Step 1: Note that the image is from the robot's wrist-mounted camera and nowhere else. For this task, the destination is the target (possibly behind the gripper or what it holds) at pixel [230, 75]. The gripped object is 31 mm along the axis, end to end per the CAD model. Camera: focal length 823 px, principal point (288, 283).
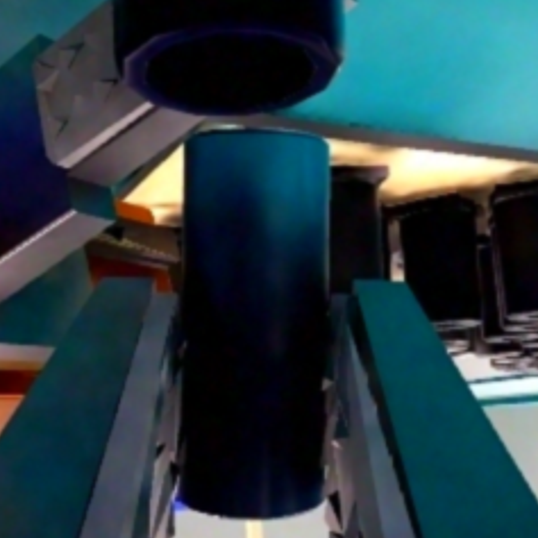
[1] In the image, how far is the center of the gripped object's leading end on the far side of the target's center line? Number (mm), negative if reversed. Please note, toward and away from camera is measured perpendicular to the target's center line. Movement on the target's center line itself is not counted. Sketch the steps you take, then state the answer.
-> Leading end at (257, 140), target at (230, 75)
Gap along the axis ≈ 4.5 mm
Pushed straight in, it lands at (254, 91)
Its miss has a component of 16.3 px away from the camera
Scale that way ≈ 4.89 px/mm
Offset = 16.3 / 4.89 = 3.3 mm
=> 3.3
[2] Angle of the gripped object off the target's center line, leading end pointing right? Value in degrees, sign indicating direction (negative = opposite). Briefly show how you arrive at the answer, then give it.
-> Leading end at (257, 140)
30 mm back along its center line: (252, 490)
If it were straight, that would be at (274, 499)
The difference has a component of 21.8 px left
At about 12.11 px/mm, that's 21.8 / 12.11 = 1.8 mm
Its rear end leans asin(1.8 / 30) = 3° that way, so its leading end points right
=> 3
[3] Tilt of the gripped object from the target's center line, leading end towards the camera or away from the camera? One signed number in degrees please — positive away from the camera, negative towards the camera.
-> -10
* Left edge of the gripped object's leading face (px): (183, 138)
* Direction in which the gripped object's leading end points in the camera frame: [0.01, -1.00, 0.00]
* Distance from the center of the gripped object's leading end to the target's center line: 3.9 mm
